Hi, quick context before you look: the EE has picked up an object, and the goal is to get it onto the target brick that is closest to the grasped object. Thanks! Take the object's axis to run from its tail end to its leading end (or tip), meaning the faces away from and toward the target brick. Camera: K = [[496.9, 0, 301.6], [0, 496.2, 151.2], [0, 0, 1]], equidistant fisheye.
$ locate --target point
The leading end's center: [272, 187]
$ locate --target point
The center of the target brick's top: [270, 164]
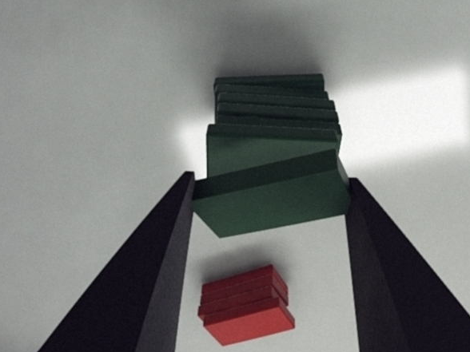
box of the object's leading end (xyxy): [186, 147, 355, 219]
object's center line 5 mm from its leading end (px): [272, 202]
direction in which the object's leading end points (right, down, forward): [-0.03, -0.78, 0.63]
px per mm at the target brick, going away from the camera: 2.5
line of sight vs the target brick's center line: 36°
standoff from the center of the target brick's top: 23.0 mm
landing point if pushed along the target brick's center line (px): [271, 140]
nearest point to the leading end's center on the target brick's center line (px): [270, 211]
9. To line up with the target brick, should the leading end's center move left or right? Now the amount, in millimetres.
0.5 mm left
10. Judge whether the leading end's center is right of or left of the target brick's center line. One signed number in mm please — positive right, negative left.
+0.5
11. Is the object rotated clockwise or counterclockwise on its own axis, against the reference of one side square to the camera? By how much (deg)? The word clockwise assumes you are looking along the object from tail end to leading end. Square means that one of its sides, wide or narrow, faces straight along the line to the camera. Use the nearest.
21° counterclockwise
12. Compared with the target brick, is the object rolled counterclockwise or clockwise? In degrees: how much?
25° counterclockwise
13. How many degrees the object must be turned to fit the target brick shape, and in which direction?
25° clockwise
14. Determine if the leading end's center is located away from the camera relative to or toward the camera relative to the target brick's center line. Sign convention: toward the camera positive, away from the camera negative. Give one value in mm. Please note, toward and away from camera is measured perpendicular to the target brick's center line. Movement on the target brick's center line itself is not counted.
+9.2
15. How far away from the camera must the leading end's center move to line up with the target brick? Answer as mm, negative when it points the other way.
+9.2
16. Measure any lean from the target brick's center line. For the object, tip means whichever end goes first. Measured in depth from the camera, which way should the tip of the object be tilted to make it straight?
Away from the camera
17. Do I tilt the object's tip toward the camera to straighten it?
No.
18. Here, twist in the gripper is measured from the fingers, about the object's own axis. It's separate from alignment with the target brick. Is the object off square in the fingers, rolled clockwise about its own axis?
no
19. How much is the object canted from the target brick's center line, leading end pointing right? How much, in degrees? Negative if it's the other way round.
+1
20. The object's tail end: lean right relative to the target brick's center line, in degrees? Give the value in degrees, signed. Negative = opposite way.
-1
